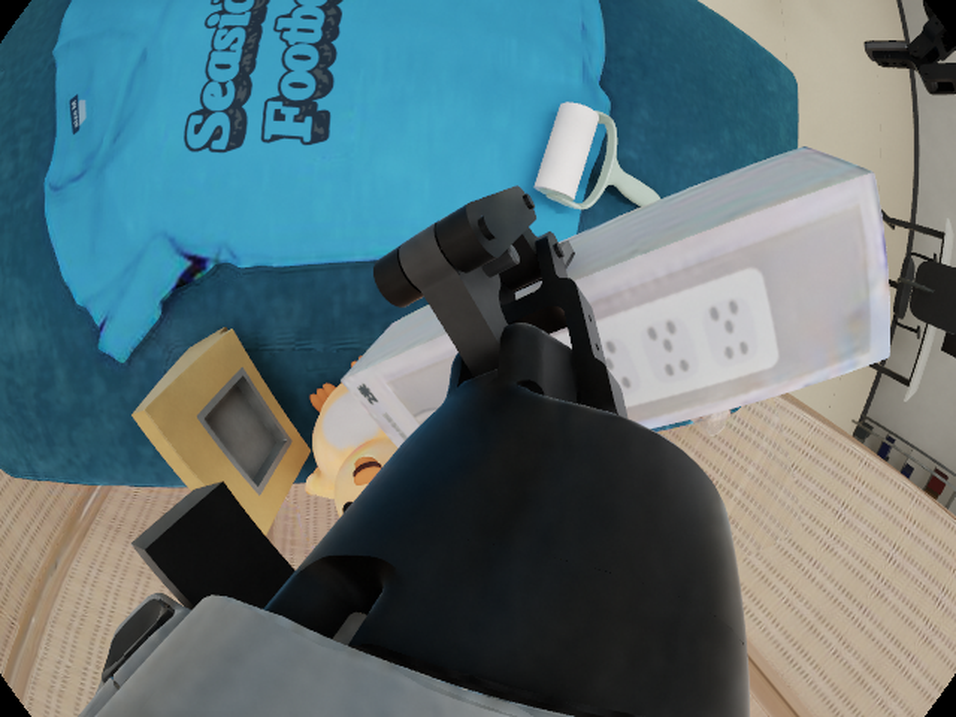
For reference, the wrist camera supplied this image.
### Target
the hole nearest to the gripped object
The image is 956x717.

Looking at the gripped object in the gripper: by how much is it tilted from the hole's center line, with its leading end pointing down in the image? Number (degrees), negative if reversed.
3

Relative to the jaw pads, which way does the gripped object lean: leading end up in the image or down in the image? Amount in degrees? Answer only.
Up, 1 degree

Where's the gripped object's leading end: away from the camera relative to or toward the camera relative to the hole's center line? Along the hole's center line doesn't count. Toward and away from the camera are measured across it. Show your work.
Leading end at (403, 395), hole at (249, 430)
Gap along the axis ≈ 169.3 mm
Pushed straight in, it lands at (237, 433)
Its miss has a component of 11.5 px toward the camera
Scale that way ≈ 0.81 px/mm
Offset = 11.5 / 0.81 = 14.2 mm
Answer: Toward

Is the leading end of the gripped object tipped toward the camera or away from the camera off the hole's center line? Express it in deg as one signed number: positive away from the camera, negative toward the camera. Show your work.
If it were straight, the gripped object would be seen about 65° from end-on
It's seen about 44° from end-on
Its tail end leans 65 - 44 = 21° toward the camera, so its leading end points away from the camera
Answer: 21
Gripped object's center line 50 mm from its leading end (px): (461, 377)
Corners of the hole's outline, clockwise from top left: (243, 375), (287, 440), (257, 487), (203, 418)
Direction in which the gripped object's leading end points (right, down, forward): [-0.78, 0.27, 0.56]
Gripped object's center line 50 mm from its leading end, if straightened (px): (475, 378)
